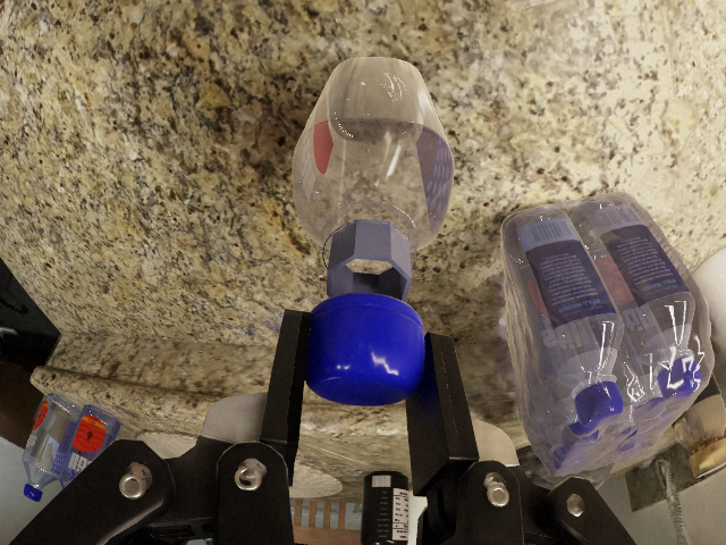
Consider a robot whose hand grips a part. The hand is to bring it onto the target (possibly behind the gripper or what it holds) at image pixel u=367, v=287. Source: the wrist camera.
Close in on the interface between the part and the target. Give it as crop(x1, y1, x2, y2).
crop(270, 190, 520, 440)
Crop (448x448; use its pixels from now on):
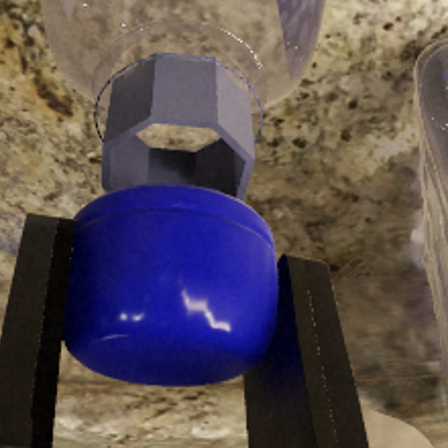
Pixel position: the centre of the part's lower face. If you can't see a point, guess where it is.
(170, 236)
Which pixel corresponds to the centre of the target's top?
(175, 174)
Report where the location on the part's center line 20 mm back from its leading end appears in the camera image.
(163, 360)
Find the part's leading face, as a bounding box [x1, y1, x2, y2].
[70, 179, 272, 279]
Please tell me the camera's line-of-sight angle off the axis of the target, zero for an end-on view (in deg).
47 degrees
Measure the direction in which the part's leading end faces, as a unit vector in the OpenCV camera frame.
[0.05, -0.80, 0.60]
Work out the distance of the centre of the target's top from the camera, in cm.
10.9 cm
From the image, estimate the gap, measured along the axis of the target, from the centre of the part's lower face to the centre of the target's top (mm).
13.1 mm
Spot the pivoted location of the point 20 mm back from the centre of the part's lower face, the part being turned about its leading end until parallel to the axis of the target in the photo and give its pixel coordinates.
(164, 352)
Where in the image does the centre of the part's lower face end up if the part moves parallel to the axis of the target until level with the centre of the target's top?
(174, 173)
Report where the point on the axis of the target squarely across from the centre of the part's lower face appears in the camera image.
(172, 236)
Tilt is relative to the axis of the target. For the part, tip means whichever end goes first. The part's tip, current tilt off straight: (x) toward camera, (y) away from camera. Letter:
x
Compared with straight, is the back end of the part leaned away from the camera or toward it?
Away from the camera
